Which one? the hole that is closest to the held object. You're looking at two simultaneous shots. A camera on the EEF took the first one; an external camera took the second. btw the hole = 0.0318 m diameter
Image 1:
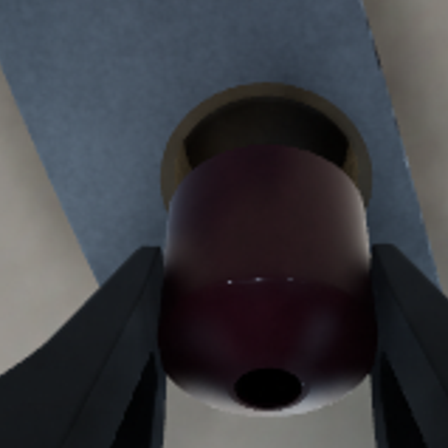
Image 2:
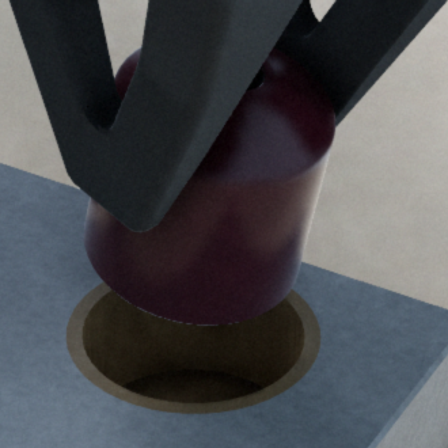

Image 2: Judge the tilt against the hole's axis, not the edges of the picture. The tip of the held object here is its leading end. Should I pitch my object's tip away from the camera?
No.

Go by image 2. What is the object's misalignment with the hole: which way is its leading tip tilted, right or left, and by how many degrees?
Left, 9 degrees

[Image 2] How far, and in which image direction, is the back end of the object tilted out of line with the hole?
9° to the right

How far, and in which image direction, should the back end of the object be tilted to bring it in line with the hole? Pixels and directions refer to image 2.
9° to the left
